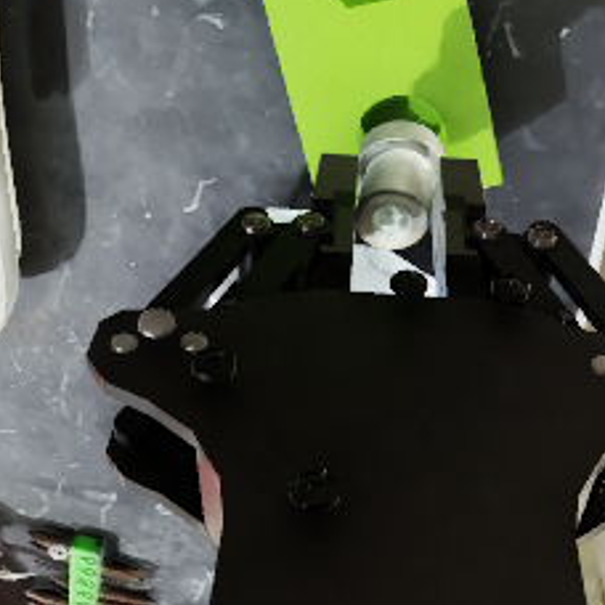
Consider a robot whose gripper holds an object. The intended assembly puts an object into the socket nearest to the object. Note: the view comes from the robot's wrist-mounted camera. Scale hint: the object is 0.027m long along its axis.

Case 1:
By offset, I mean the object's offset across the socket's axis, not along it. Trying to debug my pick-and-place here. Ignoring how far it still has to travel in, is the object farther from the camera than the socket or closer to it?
Closer
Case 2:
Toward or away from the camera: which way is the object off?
Toward the camera
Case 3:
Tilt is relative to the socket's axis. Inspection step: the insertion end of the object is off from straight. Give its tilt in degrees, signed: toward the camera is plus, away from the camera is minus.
10°
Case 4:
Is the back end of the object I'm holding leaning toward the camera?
No.
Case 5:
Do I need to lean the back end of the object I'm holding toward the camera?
Yes.
